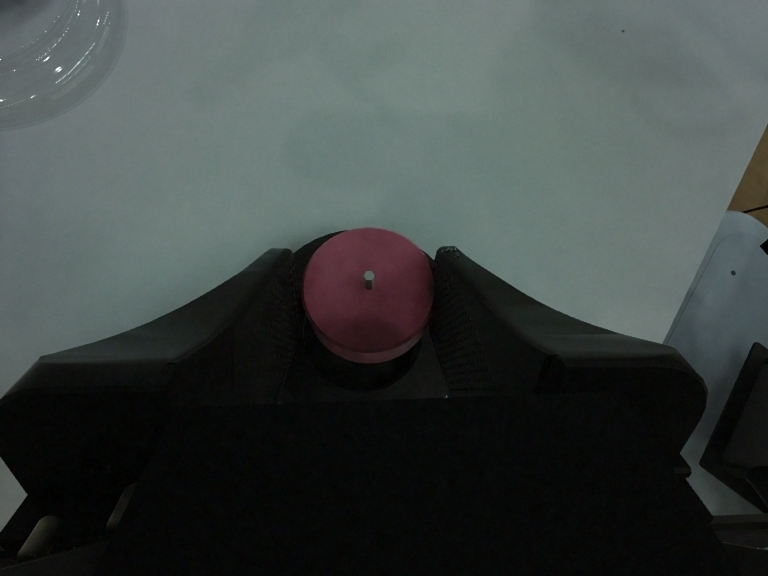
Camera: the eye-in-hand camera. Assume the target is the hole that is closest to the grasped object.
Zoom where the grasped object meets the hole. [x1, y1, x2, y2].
[200, 170, 510, 480]
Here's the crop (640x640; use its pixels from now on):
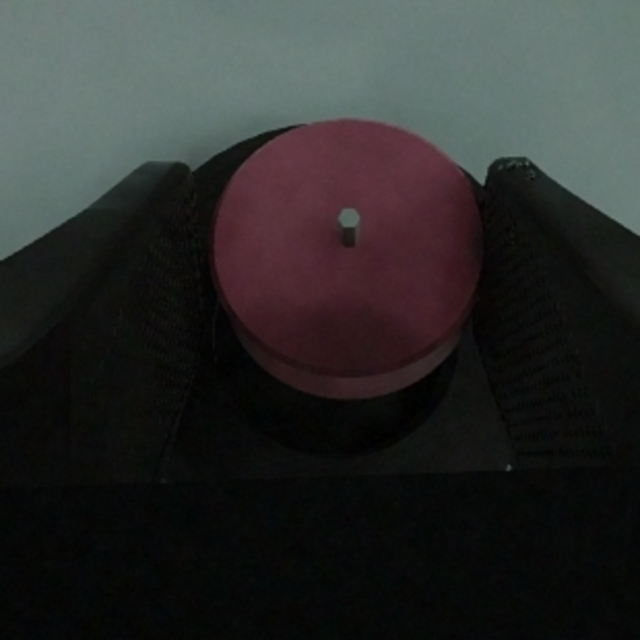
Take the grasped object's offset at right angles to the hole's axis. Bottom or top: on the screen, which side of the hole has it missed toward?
top
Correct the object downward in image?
Yes
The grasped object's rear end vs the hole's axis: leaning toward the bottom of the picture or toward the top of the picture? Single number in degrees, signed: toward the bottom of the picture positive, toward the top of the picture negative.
-12
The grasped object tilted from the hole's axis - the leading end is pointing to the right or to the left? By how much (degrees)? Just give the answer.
right, 8 deg
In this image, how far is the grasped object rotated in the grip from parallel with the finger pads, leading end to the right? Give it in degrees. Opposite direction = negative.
-1
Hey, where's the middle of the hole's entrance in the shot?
(339, 330)
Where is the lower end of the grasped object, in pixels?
(350, 274)
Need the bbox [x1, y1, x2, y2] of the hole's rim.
[212, 209, 460, 458]
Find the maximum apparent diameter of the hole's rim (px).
250 px
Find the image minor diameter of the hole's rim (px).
246 px
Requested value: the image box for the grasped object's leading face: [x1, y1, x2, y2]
[222, 161, 476, 400]
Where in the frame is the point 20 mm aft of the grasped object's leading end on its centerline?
(348, 217)
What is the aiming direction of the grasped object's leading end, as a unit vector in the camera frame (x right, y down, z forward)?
[-0.02, 0.38, 0.93]
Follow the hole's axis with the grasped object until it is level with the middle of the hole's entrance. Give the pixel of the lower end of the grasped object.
(343, 283)
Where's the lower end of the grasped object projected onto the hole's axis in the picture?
(346, 325)
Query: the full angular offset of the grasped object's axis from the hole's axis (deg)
14 deg
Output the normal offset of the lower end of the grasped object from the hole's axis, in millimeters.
7.2 mm
